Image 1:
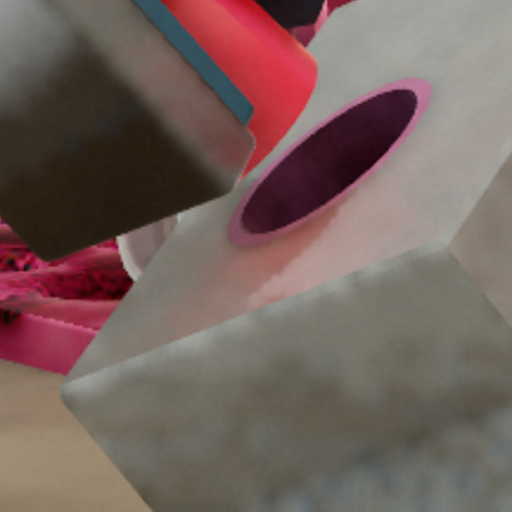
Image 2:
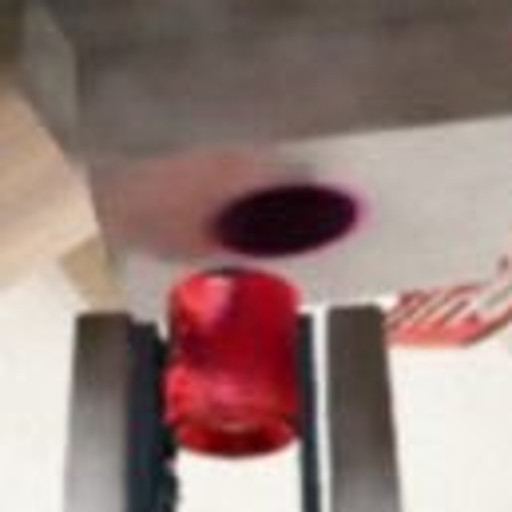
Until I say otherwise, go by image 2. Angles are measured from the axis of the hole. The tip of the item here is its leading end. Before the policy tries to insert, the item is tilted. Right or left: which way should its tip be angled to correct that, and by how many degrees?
Left, 6 degrees

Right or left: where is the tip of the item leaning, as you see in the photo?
right

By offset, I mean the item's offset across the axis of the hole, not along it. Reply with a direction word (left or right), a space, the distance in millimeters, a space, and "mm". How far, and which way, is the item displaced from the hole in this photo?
left 6.8 mm

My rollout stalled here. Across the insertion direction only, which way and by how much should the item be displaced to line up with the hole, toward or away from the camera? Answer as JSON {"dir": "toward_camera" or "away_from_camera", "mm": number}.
{"dir": "toward_camera", "mm": 1.9}

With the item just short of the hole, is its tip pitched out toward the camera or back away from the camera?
Back away from the camera

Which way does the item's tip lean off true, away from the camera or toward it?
Away

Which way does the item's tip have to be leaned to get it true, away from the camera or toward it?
Toward
